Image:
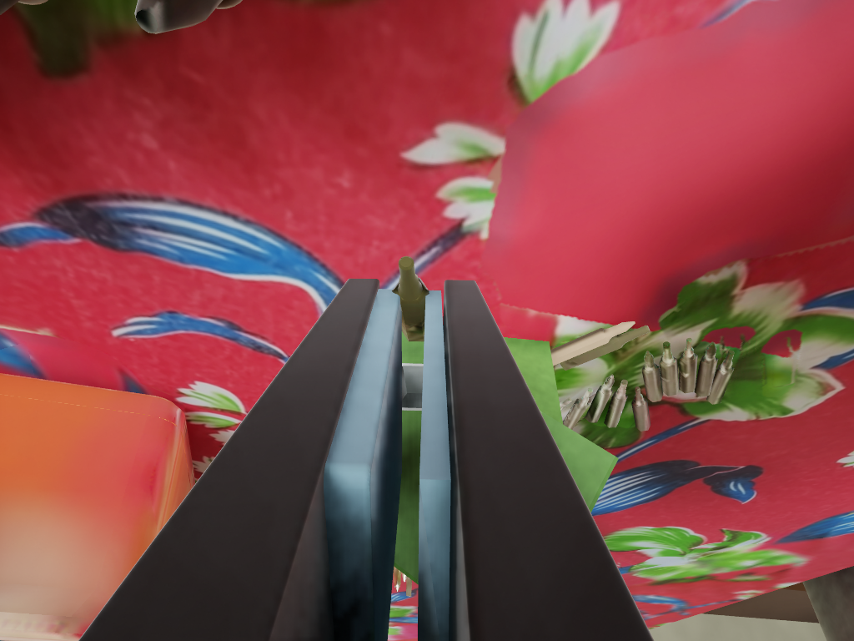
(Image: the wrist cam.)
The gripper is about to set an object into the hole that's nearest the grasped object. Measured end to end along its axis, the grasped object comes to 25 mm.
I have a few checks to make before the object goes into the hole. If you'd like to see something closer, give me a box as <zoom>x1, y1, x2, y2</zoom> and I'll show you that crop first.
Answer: <zoom>290, 170, 560, 440</zoom>
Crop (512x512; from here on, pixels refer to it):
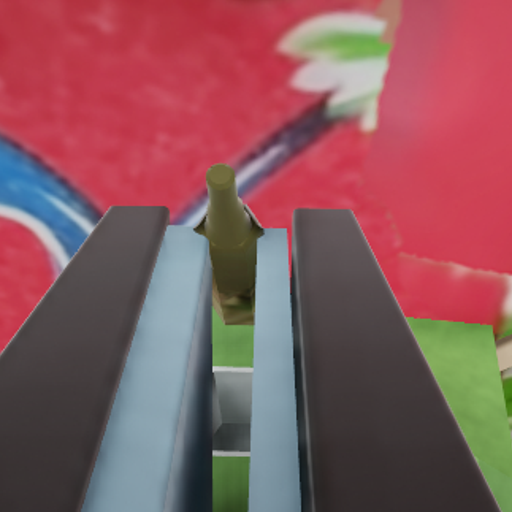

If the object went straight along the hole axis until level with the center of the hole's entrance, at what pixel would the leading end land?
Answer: (246, 373)

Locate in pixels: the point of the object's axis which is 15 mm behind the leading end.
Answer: (229, 237)

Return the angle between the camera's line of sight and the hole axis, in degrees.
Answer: 20.1

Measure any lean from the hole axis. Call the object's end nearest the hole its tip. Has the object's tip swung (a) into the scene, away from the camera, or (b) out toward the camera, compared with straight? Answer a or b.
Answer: a

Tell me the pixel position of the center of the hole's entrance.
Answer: (241, 410)

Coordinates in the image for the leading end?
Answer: (240, 305)

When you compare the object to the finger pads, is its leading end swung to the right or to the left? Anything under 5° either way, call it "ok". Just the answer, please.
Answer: ok

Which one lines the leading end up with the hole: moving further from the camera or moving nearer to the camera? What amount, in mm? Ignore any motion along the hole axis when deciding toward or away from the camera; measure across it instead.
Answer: 3.7 mm nearer

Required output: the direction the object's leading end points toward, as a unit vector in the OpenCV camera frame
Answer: [0.03, 0.33, 0.94]

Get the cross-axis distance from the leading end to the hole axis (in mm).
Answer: 3.8
